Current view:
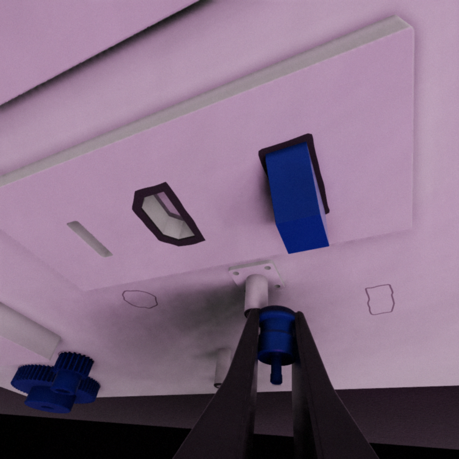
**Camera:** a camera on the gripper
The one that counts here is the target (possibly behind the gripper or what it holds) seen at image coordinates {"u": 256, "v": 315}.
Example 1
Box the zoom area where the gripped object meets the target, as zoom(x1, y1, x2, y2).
zoom(230, 290, 340, 400)
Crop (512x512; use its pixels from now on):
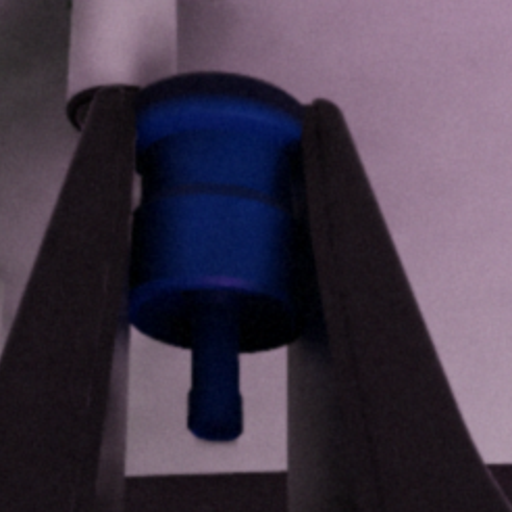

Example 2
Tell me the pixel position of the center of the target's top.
(121, 119)

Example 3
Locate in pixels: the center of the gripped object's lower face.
(216, 116)

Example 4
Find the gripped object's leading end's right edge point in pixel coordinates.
(311, 121)

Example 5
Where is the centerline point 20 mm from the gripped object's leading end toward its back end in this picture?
(215, 406)

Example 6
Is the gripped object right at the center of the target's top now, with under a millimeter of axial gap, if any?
yes

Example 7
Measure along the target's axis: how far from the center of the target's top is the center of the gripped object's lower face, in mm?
0.5 mm

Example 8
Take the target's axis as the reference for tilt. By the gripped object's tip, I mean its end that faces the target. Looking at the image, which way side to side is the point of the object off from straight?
Right

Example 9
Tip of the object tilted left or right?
Right

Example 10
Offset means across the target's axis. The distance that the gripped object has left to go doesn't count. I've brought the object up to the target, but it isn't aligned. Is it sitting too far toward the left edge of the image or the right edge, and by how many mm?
The right edge, 7.0 mm

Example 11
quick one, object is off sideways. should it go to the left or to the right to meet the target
to the left

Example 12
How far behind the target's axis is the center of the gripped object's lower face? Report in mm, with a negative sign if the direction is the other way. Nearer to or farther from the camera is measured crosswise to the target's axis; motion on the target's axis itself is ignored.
-1.9

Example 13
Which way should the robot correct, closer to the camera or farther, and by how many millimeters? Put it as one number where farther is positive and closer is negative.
+1.9 mm

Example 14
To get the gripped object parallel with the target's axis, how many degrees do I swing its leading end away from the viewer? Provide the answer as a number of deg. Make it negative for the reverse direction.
0

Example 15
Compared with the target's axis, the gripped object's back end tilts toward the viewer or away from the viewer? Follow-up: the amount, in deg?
0 degrees
